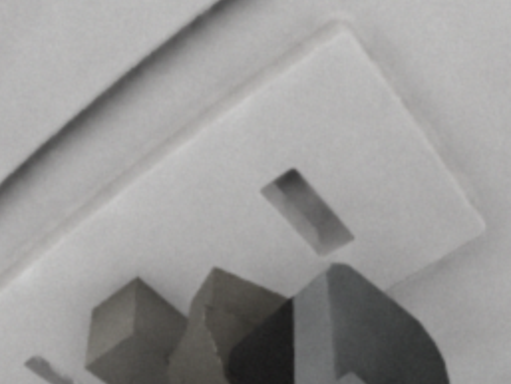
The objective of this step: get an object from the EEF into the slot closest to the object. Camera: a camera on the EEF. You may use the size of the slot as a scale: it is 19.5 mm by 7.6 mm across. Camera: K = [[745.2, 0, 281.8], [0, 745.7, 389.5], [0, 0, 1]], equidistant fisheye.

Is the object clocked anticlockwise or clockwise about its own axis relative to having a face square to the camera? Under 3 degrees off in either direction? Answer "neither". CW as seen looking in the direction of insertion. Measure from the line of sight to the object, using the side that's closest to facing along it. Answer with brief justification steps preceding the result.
Across its leading end, its midline runs from (201, 285) to (327, 338)
Square to the camera, that would run from (194, 312) to (338, 312)
So it's rolled about 30° clockwise
So: Clockwise
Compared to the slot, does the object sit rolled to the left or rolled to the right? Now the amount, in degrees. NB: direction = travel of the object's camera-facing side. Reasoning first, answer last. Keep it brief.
Across its leading end, its midline runs from (201, 285) to (327, 338)
Matched to the slot, that would run from (220, 266) to (307, 353)
So it's rolled about 24° to the left
So: Left, 24 degrees
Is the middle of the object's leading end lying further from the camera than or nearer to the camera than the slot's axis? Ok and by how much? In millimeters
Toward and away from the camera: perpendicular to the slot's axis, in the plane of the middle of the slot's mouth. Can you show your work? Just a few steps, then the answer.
Leading end at (266, 312), slot at (308, 215)
Gap along the axis ≈ 37.9 mm
Pushed straight in, it lands at (249, 163)
Its miss has a component of 60.9 px nearer to the camera
Scale that way ≈ 4.87 px/mm
Offset = 60.9 / 4.87 = 12.5 mm
So: Nearer, 12.5 mm
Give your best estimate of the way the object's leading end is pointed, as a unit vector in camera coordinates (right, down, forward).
[-0.02, -0.73, 0.68]
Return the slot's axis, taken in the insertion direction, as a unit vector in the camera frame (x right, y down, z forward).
[-0.09, -0.73, 0.68]
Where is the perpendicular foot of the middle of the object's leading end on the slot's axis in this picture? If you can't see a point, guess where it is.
(340, 368)
